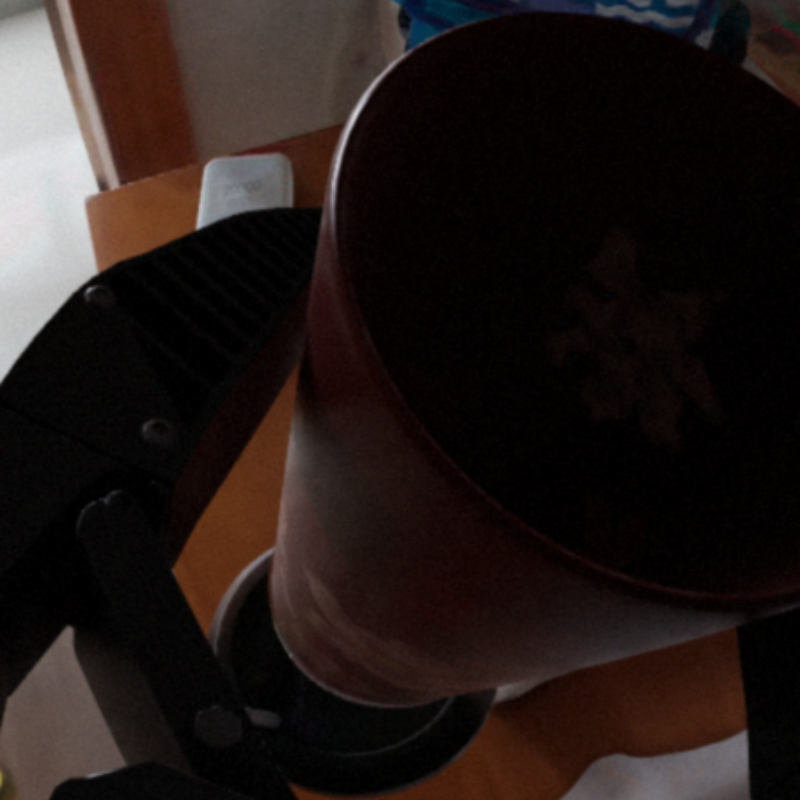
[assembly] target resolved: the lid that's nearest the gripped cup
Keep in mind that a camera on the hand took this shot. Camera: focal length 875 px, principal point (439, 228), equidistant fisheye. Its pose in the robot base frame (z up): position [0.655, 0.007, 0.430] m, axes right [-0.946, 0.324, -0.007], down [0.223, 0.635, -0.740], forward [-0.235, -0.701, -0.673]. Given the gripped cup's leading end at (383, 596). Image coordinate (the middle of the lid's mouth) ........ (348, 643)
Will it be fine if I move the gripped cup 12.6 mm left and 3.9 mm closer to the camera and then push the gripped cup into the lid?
No. Swing the gripped cup's upper end 12.9° left and 13.6° farther from the camera, pivoting on its bottom. Then make that move, and push it straight in.

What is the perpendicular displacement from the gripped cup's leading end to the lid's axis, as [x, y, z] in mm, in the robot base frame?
[13.0, 2.7, 0.0]

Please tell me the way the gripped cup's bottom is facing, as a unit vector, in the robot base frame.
[0.20, -0.25, -0.95]

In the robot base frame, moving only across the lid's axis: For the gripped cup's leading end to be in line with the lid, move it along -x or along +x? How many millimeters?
+x, 13.0 mm

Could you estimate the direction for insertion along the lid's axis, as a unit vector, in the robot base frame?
[0.00, 0.00, -1.00]

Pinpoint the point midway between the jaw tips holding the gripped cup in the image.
(562, 316)

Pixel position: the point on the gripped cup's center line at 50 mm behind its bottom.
(428, 549)

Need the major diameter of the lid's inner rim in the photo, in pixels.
236 px

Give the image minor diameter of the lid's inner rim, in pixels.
210 px

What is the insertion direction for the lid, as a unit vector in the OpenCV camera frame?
[0.01, 0.74, 0.67]

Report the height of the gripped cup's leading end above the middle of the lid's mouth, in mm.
21.1 mm

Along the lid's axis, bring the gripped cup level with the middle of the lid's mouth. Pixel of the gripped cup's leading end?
(387, 623)

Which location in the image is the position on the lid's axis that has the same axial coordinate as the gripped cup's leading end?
(341, 617)
